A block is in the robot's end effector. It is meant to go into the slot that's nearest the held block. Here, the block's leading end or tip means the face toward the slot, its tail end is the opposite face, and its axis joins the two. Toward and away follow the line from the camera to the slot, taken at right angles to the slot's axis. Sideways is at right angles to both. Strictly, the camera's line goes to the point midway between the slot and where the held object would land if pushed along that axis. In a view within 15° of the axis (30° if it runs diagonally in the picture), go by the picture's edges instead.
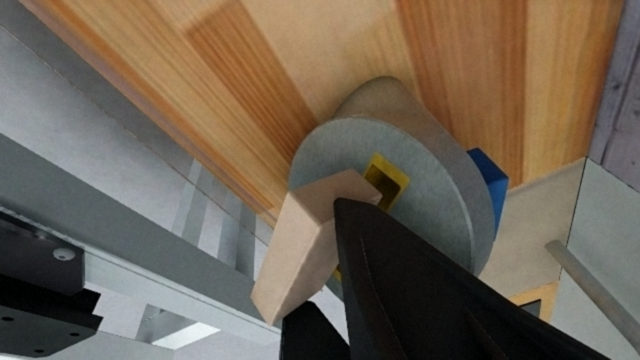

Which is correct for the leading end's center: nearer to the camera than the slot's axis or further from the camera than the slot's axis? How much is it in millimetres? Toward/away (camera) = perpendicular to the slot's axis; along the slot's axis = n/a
nearer, 5.4 mm
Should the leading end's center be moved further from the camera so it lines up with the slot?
yes
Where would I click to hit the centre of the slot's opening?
[355, 226]
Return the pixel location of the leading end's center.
[335, 236]
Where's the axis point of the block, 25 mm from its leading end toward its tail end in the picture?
[284, 267]
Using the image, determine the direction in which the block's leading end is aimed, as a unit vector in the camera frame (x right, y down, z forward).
[0.70, -0.25, 0.67]
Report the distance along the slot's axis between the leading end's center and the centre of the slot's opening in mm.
17.3 mm
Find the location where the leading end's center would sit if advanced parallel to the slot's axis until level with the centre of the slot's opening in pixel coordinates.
[362, 221]
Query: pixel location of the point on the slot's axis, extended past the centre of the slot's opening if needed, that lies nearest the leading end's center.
[328, 242]
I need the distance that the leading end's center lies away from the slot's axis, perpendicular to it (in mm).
5.4 mm
